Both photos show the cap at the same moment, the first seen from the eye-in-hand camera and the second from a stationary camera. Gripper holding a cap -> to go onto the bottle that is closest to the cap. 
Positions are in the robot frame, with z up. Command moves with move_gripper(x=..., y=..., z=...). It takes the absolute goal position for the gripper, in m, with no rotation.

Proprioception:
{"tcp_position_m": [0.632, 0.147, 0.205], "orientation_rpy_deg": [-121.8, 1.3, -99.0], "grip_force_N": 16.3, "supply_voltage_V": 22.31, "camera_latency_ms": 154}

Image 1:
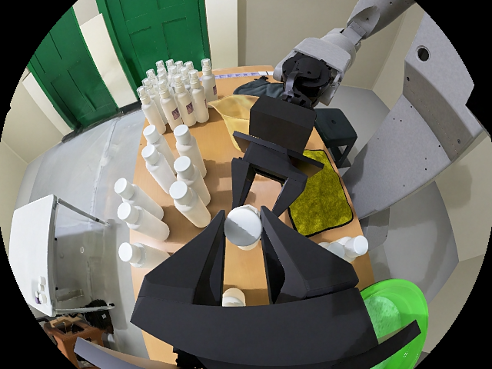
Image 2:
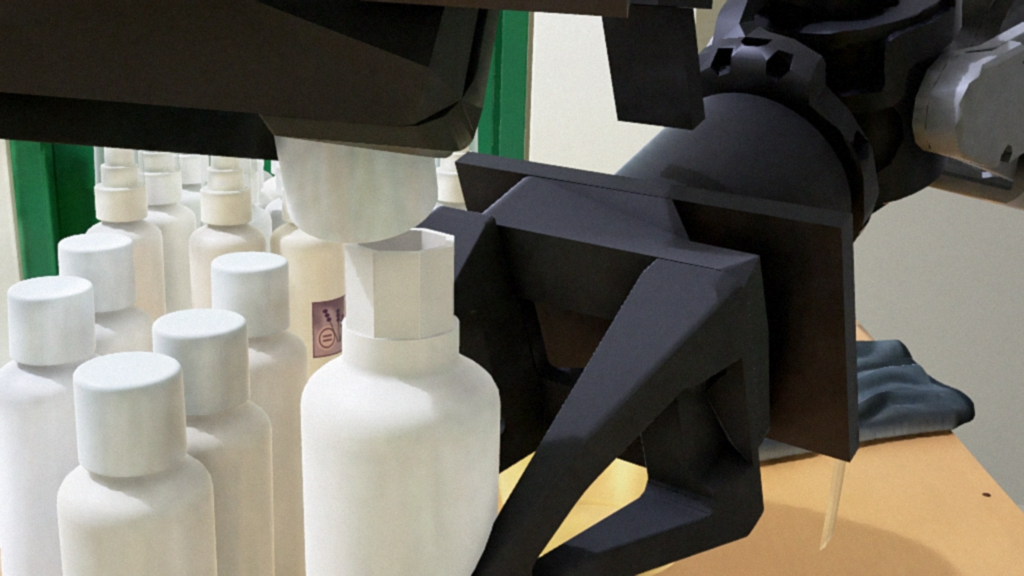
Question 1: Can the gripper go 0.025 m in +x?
move_gripper(x=0.657, y=0.147, z=0.205)
